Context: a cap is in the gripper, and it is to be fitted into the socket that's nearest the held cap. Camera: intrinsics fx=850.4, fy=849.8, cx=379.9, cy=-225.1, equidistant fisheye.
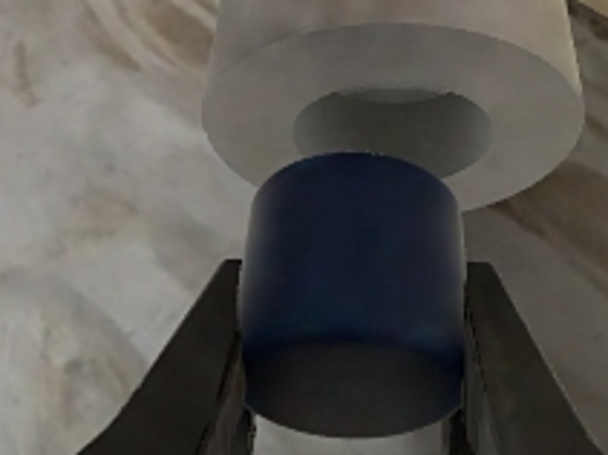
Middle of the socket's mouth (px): x=392, y=138
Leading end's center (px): x=355, y=221
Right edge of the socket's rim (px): x=493, y=138
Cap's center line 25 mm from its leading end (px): x=349, y=392
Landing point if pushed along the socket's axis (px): x=358, y=126
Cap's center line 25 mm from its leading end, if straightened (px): x=350, y=411
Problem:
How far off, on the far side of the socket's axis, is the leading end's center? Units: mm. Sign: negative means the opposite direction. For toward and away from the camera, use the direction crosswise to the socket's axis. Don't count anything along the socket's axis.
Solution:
-3.1
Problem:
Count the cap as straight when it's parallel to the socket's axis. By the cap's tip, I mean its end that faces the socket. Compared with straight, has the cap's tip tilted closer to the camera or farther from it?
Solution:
Farther from the camera.
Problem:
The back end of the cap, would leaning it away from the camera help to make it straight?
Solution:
Yes
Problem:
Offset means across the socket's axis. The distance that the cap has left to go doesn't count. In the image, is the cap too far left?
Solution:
Yes
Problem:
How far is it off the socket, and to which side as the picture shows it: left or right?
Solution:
4.6 mm to the left
